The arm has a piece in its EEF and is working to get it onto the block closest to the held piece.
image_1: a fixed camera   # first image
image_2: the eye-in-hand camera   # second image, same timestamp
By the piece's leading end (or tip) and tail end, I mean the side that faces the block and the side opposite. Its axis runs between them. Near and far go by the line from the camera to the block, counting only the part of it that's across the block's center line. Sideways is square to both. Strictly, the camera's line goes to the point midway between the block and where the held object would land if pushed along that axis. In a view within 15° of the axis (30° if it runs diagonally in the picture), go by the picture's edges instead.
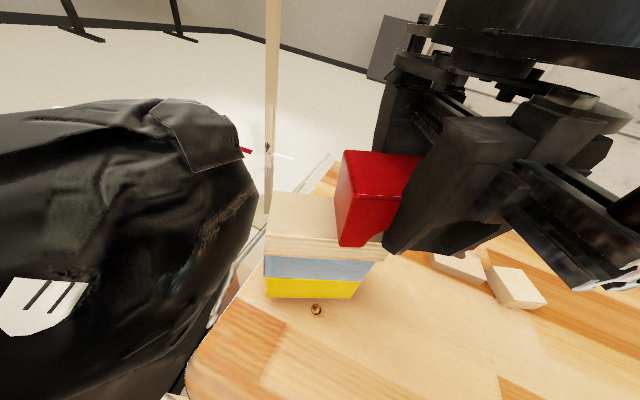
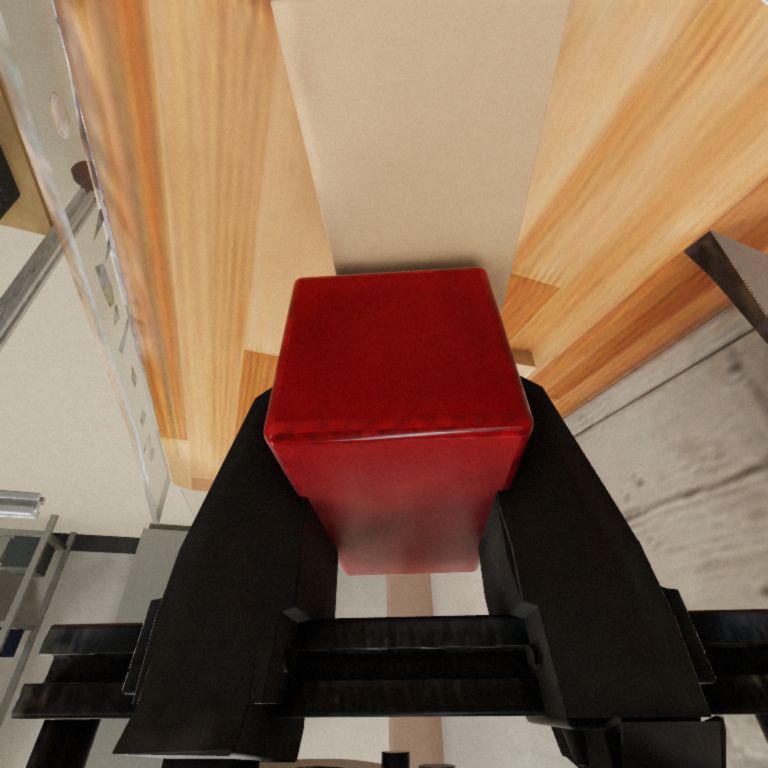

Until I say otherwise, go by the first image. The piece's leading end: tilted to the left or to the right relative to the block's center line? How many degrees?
right, 4°
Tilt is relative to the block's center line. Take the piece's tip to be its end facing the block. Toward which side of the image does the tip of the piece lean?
Right
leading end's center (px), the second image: (398, 389)
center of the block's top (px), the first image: (331, 215)
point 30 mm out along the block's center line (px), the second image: (442, 422)
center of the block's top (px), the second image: (423, 250)
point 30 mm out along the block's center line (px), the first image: (348, 164)
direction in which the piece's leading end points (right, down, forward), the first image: [-0.10, 0.73, 0.68]
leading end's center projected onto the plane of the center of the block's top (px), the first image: (392, 230)
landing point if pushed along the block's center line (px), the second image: (397, 370)
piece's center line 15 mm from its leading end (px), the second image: (401, 451)
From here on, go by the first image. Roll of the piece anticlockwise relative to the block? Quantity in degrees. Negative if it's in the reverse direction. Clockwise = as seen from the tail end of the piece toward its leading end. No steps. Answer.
-1
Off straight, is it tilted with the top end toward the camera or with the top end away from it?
Top toward
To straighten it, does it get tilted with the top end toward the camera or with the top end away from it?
Top away
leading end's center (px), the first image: (397, 223)
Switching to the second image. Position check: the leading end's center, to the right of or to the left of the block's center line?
left
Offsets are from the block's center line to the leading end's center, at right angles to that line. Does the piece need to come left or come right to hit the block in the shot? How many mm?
Right, 6.1 mm
